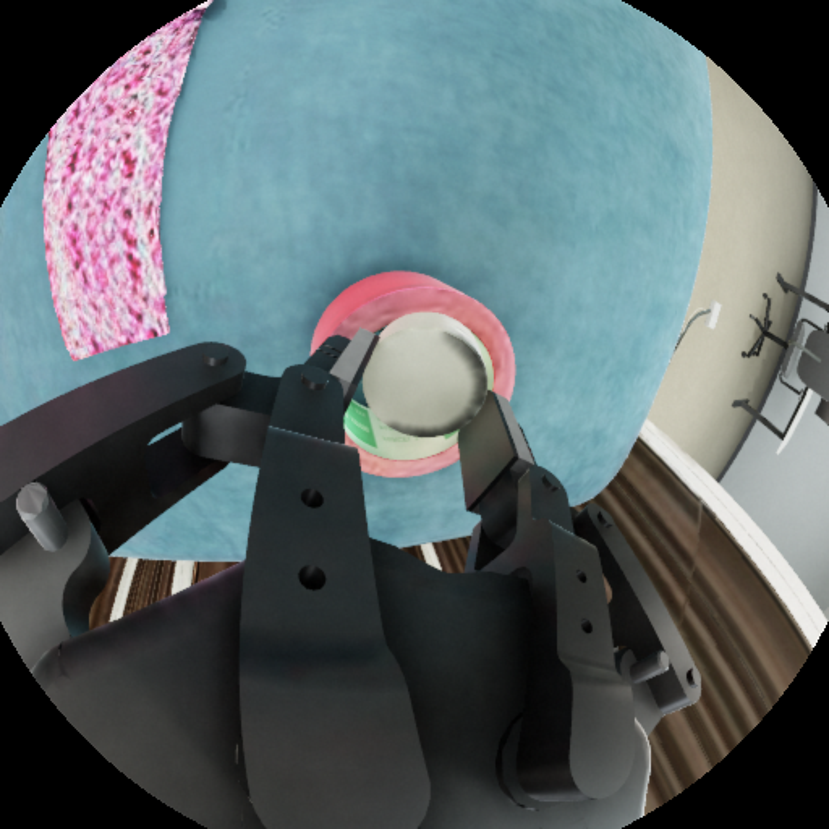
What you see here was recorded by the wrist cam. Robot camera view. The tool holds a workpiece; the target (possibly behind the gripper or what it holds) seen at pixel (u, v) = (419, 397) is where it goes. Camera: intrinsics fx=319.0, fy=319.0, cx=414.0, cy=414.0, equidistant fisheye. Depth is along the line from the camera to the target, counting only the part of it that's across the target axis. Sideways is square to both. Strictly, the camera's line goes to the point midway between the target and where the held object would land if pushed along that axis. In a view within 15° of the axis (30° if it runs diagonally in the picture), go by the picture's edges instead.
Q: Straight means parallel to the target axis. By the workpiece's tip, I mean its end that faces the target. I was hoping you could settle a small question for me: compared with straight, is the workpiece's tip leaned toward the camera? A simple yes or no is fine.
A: No

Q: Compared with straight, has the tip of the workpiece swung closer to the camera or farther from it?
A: farther

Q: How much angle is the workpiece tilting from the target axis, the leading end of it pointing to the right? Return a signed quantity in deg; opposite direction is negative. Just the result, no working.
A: 16.1

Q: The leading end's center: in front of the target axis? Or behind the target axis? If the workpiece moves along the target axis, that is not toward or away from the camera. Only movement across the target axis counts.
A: in front
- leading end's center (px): [426, 364]
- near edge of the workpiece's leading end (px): [400, 316]
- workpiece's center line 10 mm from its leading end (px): [425, 376]
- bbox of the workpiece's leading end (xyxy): [371, 311, 481, 410]
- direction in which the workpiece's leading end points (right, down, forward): [0.06, -0.56, 0.83]
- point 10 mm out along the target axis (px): [426, 409]
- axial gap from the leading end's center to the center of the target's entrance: 17.8 mm
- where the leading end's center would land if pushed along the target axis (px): [413, 346]
